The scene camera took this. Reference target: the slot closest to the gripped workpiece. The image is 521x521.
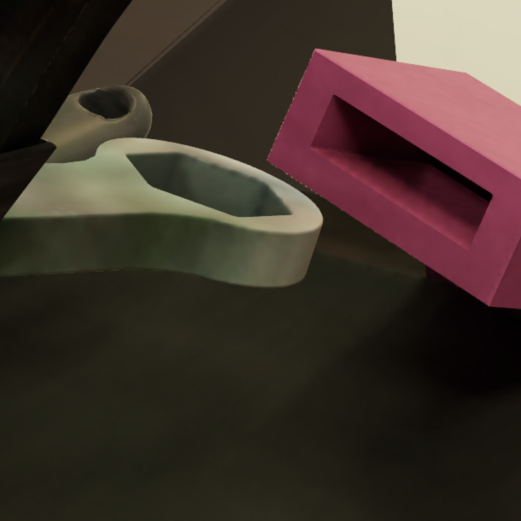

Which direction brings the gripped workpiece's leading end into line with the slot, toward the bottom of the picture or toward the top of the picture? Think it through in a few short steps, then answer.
Leading end at (276, 208), slot at (399, 171)
Gap along the axis ≈ 27.7 mm
Pushed straight in, it lands at (381, 220)
Its miss has a component of 50.7 px toward the bottom of the picture
Scale that way ≈ 6.12 px/mm
Offset = 50.7 / 6.12 = 8.3 mm
Answer: up
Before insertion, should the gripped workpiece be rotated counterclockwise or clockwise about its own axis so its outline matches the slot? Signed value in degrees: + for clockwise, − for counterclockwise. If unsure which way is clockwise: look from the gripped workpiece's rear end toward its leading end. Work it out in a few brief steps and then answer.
Across its leading end, its midline runs from (267, 236) to (285, 181)
Matched to the slot, that would run from (265, 235) to (286, 182)
So it's rolled about 3° counterclockwise
Answer: +3
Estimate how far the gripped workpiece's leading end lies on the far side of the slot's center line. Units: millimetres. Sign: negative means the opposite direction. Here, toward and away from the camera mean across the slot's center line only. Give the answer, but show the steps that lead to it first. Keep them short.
Leading end at (276, 208), slot at (399, 171)
Gap along the axis ≈ 27.7 mm
Pushed straight in, it lands at (381, 220)
Its miss has a component of 12.2 px to the far side
Scale that way ≈ 4.88 px/mm
Offset = 12.2 / 4.88 = 2.5 mm
Answer: +2.5
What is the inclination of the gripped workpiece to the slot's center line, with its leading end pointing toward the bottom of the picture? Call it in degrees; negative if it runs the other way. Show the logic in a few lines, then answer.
Leading end at (276, 208)
50 mm back along its center line: (62, 215)
If it were straight, that would be at (64, 186)
The difference has a component of 29.4 px toward the bottom of the picture
At about 6.78 px/mm, that's 29.4 / 6.78 = 4.3 mm
Its rear end leans asin(4.3 / 50) = 5° that way, so its leading end points toward the top of the picture
Answer: -5
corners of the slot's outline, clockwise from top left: (333, 93), (493, 194), (468, 250), (309, 148)
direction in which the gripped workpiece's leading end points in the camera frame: [0.61, -0.01, 0.80]
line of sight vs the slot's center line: 37 degrees
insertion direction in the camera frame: [0.60, 0.07, 0.80]
